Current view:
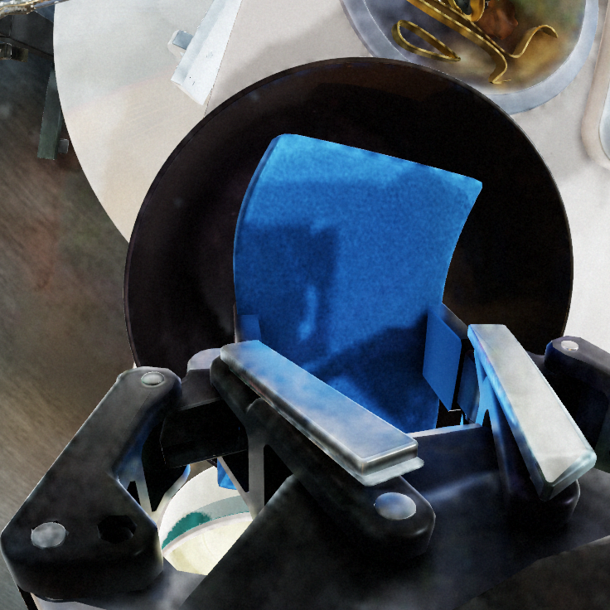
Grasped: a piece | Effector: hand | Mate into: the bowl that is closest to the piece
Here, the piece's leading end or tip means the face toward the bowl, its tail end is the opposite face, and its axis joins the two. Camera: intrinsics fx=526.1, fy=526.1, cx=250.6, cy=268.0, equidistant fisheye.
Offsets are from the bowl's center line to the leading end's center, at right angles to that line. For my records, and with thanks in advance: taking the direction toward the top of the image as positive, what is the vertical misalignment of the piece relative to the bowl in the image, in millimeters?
-2.0 mm
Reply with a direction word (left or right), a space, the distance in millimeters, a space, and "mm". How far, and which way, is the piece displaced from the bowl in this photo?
left 14.3 mm
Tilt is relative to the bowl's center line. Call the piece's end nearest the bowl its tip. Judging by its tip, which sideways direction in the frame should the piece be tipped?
Right
